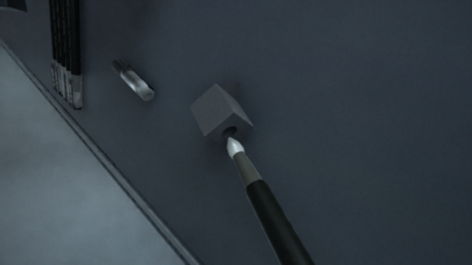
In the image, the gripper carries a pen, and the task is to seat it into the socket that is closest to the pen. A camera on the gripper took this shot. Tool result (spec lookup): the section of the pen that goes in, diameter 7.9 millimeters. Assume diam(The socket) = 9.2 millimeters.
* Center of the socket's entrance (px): [229, 132]
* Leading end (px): [229, 138]
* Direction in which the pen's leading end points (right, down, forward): [-0.38, -0.64, 0.67]
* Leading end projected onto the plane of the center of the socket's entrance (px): [227, 135]
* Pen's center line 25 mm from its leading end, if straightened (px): [251, 177]

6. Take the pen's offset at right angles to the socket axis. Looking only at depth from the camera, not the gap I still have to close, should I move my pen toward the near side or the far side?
Toward the near side.

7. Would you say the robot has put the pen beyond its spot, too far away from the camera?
Yes

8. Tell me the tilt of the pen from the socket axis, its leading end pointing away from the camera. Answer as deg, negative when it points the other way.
+10
